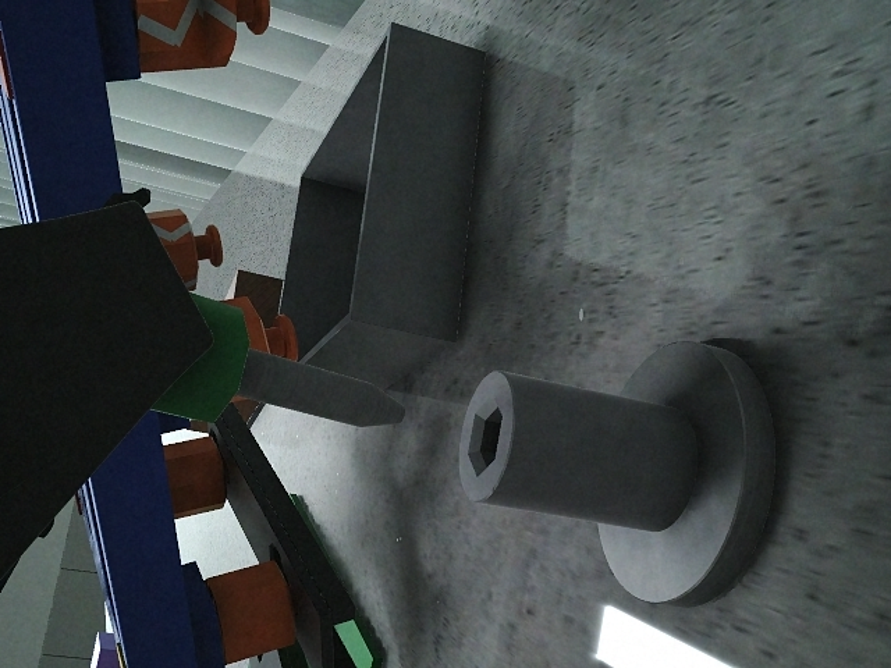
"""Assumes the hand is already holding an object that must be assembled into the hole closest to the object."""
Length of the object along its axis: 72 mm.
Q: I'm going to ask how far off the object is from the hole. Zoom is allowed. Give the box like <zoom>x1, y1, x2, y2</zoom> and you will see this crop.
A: <zoom>110, 208, 570, 668</zoom>
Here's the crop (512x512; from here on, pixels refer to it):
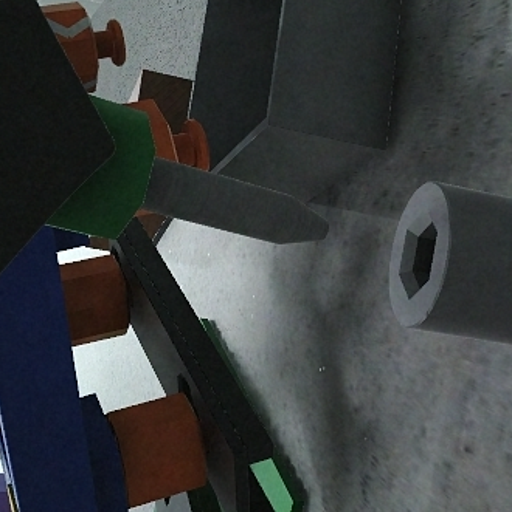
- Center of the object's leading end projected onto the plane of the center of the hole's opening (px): x=423, y=249
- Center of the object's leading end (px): x=323, y=230
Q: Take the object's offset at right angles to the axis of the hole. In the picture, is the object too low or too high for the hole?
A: It's too high in the picture.
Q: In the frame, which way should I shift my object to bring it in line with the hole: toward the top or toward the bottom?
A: bottom
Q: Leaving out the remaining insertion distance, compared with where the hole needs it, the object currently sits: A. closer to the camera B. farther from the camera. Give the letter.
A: A
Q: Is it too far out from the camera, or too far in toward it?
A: Too far in toward the camera, 1.8 mm.
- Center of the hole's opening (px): x=417, y=254
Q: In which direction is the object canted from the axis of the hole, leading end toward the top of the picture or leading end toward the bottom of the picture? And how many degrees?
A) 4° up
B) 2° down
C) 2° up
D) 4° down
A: D
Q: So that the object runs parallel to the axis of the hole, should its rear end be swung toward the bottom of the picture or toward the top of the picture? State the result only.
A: Down
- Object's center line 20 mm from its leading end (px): x=203, y=197
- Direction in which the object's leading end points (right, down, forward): [0.76, 0.26, 0.60]
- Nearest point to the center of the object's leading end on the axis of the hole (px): x=318, y=235
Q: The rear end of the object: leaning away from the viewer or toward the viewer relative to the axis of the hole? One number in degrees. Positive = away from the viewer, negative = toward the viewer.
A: -18
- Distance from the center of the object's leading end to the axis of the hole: 1.9 mm
